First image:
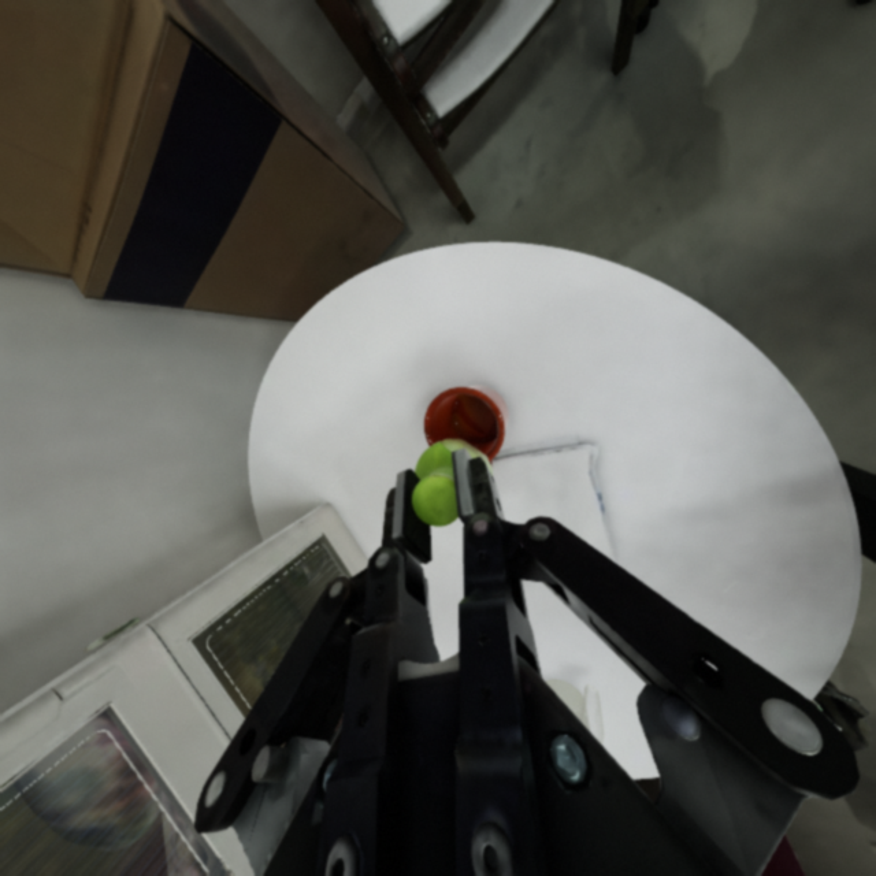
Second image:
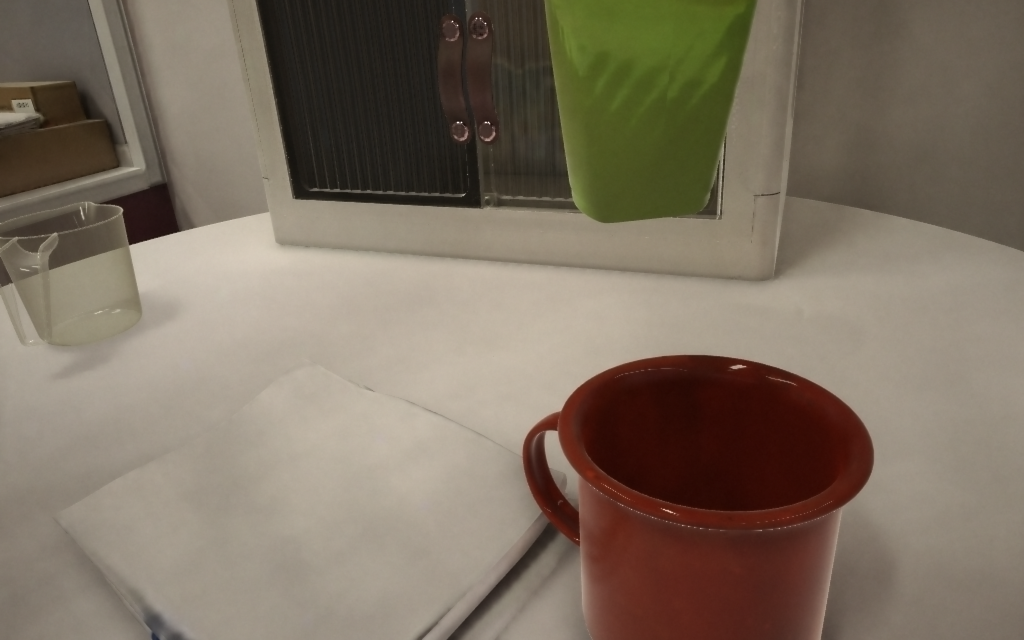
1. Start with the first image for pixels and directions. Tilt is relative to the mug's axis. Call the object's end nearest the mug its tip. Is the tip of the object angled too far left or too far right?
Too far left

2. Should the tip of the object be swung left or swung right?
It should be swung right.

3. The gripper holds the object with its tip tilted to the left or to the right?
The tip is tilted to the left.

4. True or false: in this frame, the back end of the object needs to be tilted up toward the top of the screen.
False

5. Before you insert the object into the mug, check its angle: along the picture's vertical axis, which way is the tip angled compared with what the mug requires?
Down

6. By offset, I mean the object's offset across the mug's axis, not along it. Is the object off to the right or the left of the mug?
It's off to the right.

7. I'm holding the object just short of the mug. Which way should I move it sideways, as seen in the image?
Left.

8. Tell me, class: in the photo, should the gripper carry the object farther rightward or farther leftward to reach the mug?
It should carry it farther leftward.

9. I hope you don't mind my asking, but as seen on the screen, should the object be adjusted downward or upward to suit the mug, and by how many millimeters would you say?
Upward, 2.5 mm
